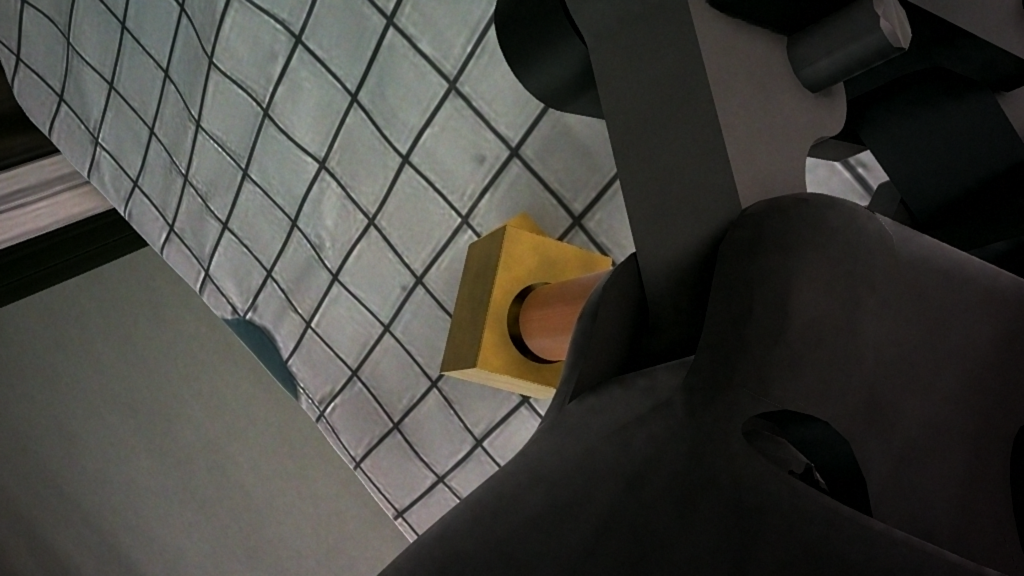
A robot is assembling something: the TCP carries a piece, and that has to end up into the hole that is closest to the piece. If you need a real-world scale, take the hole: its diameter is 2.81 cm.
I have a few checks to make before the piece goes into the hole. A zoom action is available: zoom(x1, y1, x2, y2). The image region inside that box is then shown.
zoom(480, 240, 620, 380)
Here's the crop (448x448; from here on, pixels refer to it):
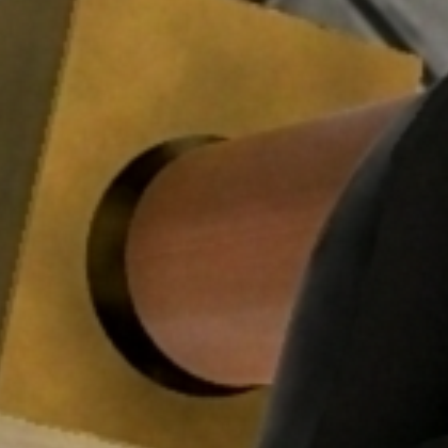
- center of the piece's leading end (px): (234, 263)
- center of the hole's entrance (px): (208, 265)
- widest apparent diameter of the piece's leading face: 244 px
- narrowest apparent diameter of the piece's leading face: 215 px
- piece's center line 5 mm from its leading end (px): (255, 260)
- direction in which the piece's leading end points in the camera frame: [-0.41, 0.11, 0.90]
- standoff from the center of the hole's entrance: 3.2 mm
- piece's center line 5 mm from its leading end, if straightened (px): (253, 259)
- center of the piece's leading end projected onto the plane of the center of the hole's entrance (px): (221, 266)
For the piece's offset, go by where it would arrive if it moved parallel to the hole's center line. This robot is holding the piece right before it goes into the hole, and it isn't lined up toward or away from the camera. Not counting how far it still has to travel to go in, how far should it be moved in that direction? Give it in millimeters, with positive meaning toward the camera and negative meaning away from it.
+1.5 mm
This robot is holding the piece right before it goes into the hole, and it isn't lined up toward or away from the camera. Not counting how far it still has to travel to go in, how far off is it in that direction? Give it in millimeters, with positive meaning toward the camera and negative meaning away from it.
-1.5 mm
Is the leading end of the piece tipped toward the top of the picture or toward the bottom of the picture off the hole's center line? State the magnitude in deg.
2° up
